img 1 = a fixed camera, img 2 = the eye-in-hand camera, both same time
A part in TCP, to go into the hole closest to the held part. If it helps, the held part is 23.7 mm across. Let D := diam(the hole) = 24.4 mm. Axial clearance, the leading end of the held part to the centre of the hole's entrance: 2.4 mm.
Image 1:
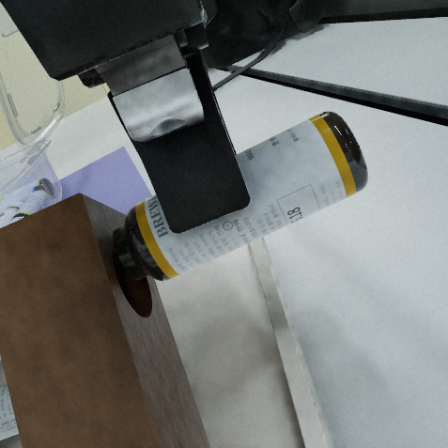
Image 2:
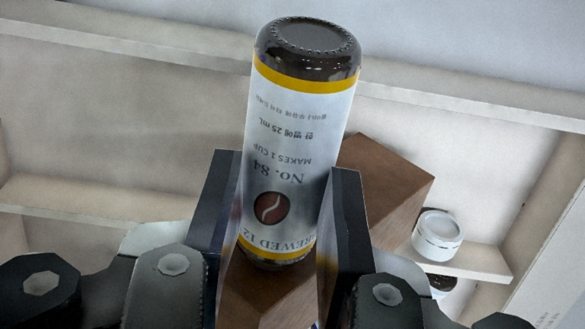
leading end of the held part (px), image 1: (127, 254)
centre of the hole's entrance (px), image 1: (133, 278)
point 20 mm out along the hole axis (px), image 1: (194, 253)
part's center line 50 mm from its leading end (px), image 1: (286, 178)
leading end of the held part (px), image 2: (271, 249)
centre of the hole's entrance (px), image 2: (272, 236)
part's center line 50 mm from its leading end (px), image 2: (298, 109)
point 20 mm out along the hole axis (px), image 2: (283, 187)
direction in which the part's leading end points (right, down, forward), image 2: [-0.15, 0.77, 0.62]
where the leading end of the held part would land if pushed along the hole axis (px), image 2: (270, 255)
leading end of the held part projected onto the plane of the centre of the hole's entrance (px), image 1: (120, 257)
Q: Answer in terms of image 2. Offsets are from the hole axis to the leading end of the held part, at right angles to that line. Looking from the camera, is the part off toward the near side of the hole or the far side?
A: Near side
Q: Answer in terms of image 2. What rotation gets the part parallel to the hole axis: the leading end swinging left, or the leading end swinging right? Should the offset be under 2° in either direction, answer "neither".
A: neither
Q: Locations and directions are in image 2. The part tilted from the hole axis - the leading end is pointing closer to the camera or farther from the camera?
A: farther
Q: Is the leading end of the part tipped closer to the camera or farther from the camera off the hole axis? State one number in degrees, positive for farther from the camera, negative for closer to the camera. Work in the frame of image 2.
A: 2.3
